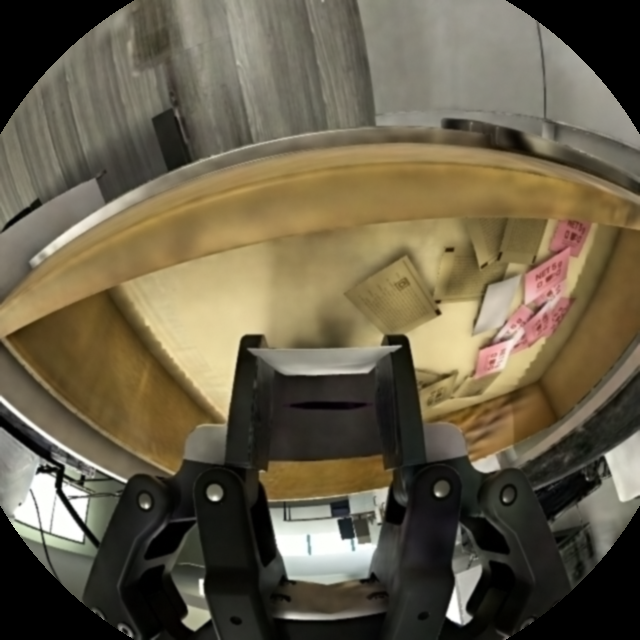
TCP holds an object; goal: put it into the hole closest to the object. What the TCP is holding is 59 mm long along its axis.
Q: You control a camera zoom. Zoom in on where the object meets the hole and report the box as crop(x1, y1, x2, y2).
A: crop(250, 240, 450, 440)
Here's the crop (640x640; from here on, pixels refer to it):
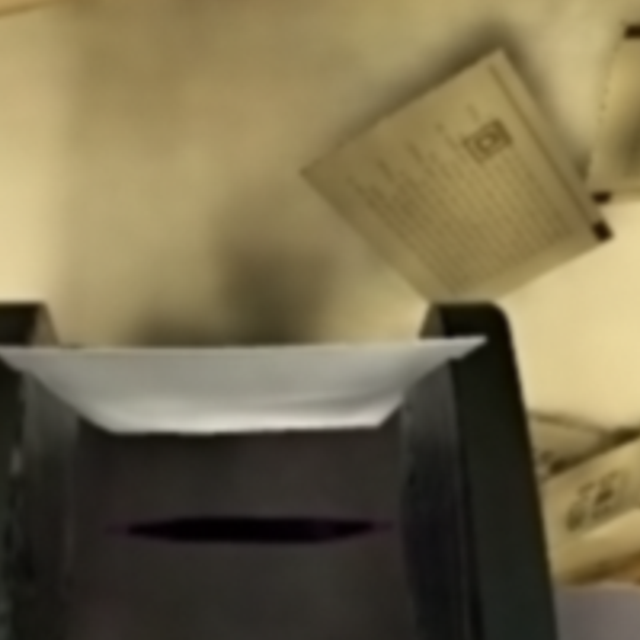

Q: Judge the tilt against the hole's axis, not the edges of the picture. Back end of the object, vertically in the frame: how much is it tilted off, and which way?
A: 9°, down

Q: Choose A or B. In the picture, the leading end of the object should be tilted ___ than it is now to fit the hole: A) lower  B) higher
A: A

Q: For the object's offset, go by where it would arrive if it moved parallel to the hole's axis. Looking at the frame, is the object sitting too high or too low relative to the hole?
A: Too high

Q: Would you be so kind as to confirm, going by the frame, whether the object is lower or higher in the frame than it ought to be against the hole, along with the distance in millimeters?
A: Higher, 13 mm

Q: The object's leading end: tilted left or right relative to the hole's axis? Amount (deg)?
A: Right, 15°
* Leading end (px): (247, 429)
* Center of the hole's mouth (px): (255, 530)
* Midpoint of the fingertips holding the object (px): (239, 349)
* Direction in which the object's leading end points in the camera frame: [0.05, 0.31, 0.95]
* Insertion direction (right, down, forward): [-0.21, 0.45, 0.87]
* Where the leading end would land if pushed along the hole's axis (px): (232, 445)
